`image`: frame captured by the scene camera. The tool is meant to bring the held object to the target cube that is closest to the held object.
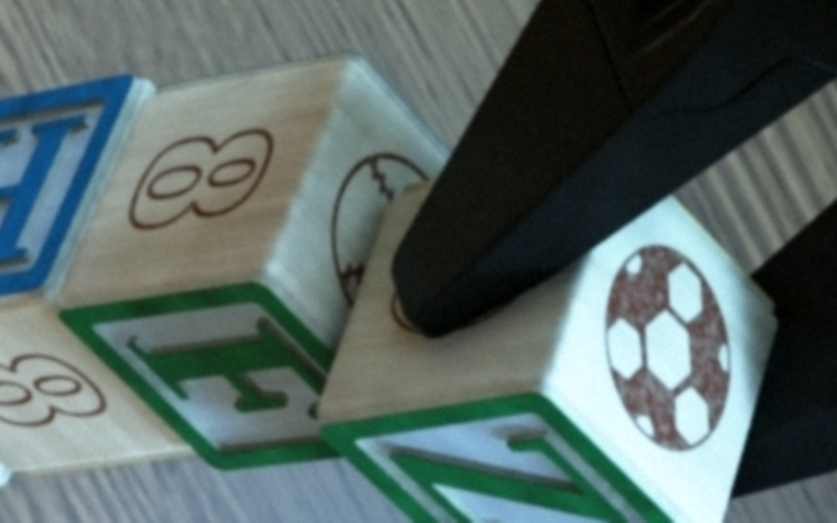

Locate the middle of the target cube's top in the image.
(395, 247)
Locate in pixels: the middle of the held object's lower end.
(435, 386)
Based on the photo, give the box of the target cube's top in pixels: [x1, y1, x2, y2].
[260, 43, 519, 451]
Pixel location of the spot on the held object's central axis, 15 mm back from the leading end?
(551, 367)
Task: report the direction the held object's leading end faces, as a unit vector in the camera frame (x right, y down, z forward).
[-0.75, 0.18, 0.63]
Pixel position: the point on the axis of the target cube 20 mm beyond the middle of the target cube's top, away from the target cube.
(548, 221)
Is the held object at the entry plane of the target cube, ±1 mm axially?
Yes
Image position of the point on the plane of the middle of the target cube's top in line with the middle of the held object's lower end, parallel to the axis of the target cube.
(428, 387)
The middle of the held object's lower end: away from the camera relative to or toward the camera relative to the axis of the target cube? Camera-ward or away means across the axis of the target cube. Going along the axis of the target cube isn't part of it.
Away
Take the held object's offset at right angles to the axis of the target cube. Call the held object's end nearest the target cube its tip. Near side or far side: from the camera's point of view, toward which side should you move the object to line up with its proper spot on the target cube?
Near side
